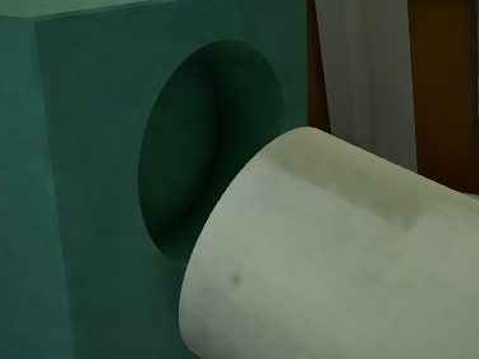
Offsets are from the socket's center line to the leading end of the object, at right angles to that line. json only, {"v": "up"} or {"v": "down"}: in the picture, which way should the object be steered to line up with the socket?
{"v": "up"}
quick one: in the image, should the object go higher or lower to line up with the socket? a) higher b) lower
a
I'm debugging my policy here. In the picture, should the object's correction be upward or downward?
Upward
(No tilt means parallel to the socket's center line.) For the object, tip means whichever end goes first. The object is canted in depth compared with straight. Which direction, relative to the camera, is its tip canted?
Toward the camera
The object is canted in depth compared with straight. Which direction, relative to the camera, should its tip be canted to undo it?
Away from the camera
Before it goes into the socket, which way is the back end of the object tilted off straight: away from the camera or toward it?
The back end is tilted 6° away from the camera.
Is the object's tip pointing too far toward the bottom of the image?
No
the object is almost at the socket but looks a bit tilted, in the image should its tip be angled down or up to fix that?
its tip should be angled down.
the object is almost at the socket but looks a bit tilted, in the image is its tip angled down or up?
its tip is angled up.
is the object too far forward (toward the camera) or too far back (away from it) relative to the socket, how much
too far forward, 2.0 mm
